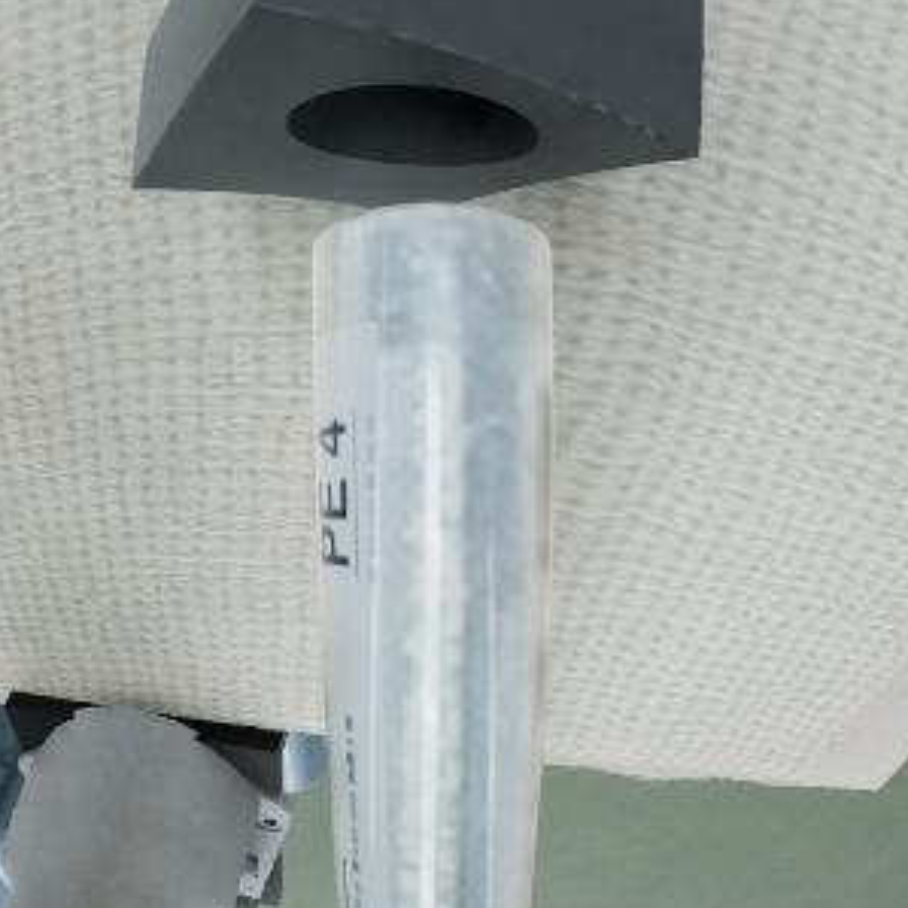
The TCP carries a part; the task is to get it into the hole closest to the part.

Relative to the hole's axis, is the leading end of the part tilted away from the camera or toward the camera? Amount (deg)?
10° away
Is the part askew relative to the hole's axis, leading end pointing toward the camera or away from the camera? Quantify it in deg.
10° away
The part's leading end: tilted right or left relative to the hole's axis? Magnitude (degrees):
5° left
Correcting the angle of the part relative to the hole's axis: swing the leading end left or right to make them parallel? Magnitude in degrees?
5° right
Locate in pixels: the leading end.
(431, 242)
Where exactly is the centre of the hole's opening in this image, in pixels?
(412, 131)
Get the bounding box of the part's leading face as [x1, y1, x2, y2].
[314, 197, 549, 276]
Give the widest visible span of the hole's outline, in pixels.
254
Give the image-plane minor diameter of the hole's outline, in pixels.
80
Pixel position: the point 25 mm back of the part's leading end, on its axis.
(433, 383)
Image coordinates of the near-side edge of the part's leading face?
(436, 197)
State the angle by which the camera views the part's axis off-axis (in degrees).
69
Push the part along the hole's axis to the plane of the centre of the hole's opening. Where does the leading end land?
(440, 132)
